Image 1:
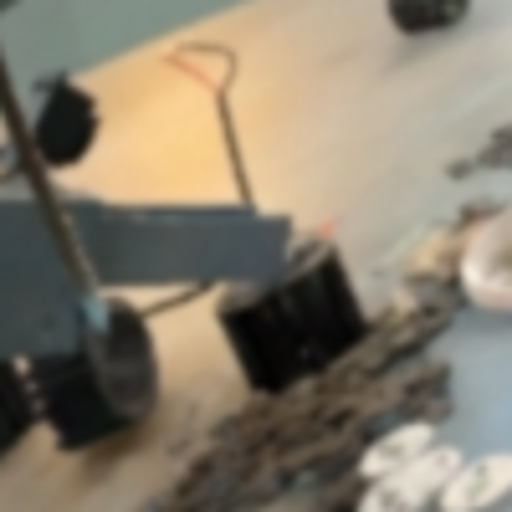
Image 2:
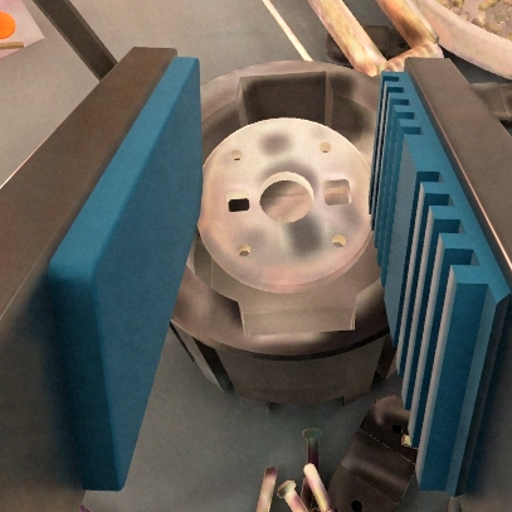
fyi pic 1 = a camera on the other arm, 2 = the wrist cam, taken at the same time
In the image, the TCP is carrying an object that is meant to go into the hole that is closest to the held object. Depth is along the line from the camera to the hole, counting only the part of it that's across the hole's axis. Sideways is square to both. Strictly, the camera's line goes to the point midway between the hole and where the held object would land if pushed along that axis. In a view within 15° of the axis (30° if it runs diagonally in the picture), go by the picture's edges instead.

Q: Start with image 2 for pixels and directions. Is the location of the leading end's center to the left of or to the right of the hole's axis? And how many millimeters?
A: Left, 0.8 mm

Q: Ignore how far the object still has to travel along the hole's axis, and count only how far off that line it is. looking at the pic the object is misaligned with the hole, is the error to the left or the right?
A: to the left

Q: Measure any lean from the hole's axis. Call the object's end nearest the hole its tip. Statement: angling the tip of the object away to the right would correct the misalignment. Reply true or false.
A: true

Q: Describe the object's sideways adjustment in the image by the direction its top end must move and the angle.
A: Left, 3°

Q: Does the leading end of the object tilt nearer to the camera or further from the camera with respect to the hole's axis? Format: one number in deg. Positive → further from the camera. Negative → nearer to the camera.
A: 6

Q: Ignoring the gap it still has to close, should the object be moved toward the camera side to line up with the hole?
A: No

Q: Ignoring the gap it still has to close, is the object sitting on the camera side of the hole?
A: Yes
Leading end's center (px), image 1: [260, 272]
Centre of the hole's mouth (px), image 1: [272, 272]
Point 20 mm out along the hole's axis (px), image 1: [252, 223]
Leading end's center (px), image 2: [286, 204]
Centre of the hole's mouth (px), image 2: [289, 188]
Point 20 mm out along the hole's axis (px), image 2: [283, 107]
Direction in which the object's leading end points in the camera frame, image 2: [-0.01, 0.44, 0.90]
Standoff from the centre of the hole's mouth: 2.5 mm
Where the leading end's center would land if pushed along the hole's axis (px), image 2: [286, 212]
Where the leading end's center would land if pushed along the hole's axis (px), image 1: [263, 278]

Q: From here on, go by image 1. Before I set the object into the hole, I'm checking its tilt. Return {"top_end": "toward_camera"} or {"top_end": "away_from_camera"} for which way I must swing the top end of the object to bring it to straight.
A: {"top_end": "away_from_camera"}

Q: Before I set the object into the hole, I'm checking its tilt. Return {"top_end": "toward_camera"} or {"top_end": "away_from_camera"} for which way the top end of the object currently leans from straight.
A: {"top_end": "toward_camera"}
